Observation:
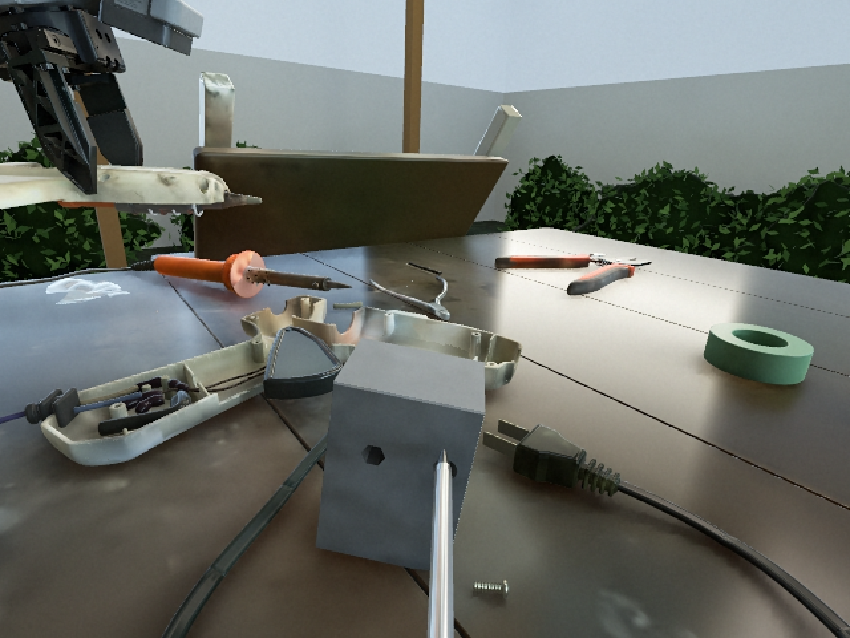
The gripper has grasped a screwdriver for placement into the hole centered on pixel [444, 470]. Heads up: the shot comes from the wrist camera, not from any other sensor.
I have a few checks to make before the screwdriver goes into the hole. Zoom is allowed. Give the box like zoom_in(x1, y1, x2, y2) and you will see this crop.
zoom_in(330, 390, 510, 570)
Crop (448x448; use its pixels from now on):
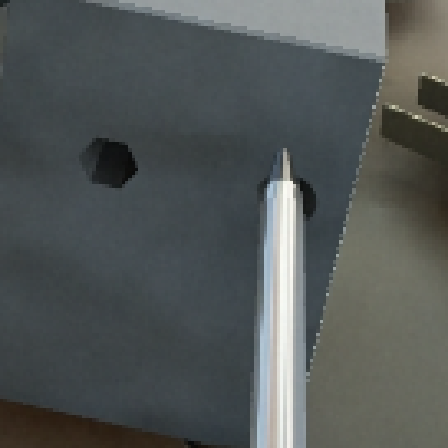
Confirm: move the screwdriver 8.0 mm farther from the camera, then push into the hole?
No. Tilt the screwdriver's tail end 4° left, pivoting on its leading end. Then make that move, and slide it straight in.
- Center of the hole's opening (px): (285, 200)
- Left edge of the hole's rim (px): (253, 196)
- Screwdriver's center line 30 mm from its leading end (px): (280, 382)
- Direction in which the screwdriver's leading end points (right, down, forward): [0.04, -0.36, 0.93]
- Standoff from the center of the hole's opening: 2.5 mm
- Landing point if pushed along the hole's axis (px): (284, 138)
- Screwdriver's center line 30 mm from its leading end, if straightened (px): (256, 375)
